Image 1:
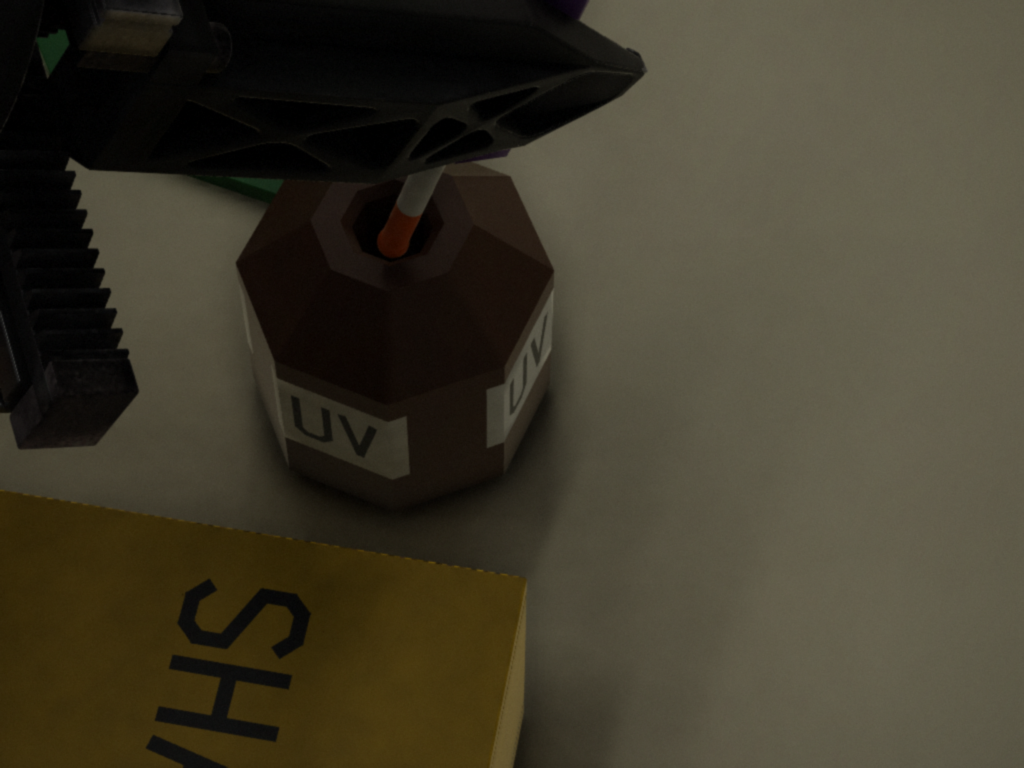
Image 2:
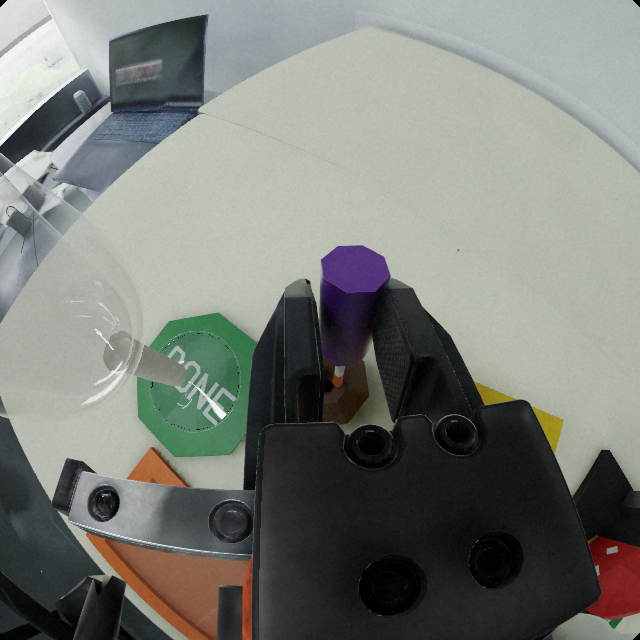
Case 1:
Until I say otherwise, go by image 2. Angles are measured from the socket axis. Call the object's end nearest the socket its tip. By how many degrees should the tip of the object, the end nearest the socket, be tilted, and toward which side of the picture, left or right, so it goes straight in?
3° to the right
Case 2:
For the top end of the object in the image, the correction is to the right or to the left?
left
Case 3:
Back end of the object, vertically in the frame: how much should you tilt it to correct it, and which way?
16°, down
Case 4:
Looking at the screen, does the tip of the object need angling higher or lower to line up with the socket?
Higher
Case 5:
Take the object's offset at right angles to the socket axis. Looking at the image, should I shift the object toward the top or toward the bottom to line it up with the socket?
Shift it toward the top of the image.
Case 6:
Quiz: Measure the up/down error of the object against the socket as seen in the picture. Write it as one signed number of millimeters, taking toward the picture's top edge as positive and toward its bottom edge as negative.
-2 mm
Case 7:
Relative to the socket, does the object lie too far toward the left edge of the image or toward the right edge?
It lies too far toward the right edge.
